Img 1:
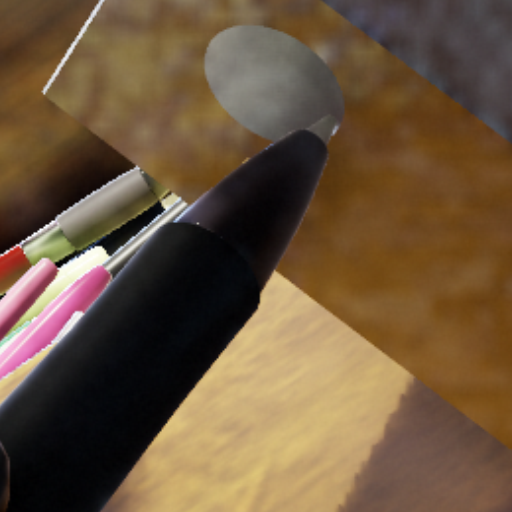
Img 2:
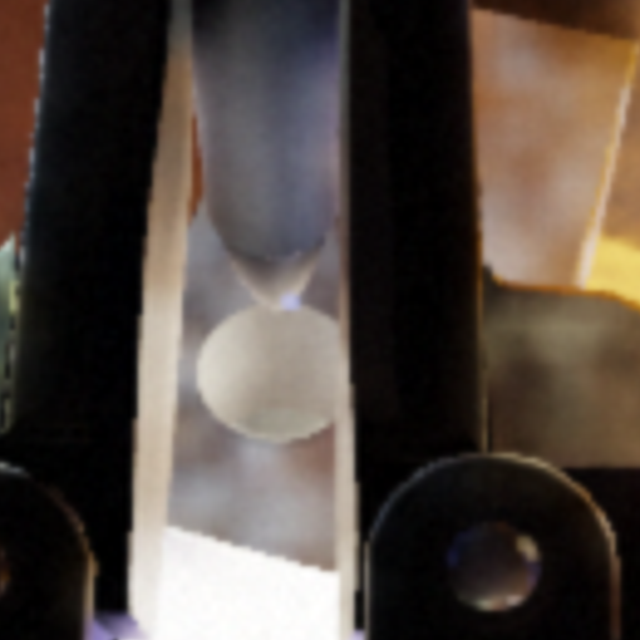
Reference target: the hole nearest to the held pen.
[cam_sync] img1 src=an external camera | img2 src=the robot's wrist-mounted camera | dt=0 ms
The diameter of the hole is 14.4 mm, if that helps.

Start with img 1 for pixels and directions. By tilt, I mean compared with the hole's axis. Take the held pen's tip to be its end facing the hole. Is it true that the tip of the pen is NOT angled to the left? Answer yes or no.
yes
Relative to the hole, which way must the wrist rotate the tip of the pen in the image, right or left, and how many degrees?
Left, 4 degrees
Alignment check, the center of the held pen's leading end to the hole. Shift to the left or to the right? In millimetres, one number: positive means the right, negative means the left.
-6
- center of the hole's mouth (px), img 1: (272,86)
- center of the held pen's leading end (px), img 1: (332,118)
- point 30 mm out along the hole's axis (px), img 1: (113,310)
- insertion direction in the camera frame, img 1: [0.54, -0.68, 0.50]
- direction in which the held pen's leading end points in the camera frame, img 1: [0.60, -0.64, 0.48]
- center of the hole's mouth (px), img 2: (278,370)
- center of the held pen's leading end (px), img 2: (276,307)
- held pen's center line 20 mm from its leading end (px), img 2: (272,209)
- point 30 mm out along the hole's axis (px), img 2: (273,196)
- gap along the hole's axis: 1 mm
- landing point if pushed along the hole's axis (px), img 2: (276,310)
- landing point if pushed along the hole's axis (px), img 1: (335,114)
